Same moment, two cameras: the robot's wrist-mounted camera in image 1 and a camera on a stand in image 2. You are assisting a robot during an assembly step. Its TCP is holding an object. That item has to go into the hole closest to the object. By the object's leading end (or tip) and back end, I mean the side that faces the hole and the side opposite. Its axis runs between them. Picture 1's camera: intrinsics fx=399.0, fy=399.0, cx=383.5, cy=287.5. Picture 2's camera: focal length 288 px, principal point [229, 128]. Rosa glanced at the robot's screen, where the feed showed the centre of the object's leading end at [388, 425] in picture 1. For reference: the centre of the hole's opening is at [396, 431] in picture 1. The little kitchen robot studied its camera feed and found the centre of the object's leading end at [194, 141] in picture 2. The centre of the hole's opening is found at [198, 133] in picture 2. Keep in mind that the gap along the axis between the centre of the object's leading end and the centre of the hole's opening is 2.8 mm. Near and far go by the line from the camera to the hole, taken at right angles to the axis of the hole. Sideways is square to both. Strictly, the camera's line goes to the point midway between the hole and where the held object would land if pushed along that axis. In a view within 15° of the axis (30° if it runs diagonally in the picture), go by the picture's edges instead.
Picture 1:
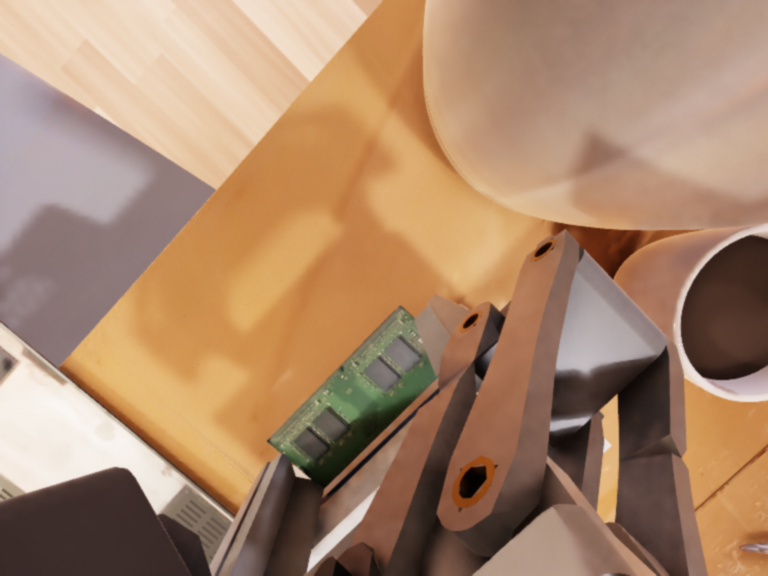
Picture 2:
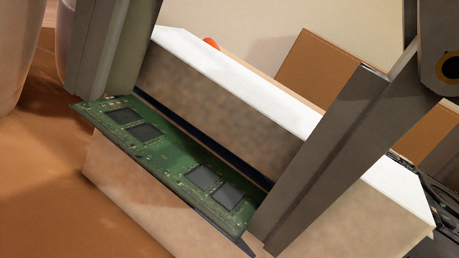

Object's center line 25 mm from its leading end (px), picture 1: [339, 380]
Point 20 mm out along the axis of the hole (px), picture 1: [356, 395]
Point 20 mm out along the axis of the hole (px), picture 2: [167, 148]
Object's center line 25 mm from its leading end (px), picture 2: [152, 162]
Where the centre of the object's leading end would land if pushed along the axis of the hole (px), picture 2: [198, 139]
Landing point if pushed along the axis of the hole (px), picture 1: [394, 430]

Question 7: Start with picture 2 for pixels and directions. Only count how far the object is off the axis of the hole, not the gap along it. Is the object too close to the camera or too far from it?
Too far

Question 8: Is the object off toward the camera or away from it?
away

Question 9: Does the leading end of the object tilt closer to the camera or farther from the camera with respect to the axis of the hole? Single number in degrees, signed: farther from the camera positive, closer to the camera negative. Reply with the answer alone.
0

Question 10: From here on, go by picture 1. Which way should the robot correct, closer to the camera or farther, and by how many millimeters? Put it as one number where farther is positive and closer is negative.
-2.4 mm

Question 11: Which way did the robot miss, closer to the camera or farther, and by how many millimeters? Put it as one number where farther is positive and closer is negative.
+2.4 mm
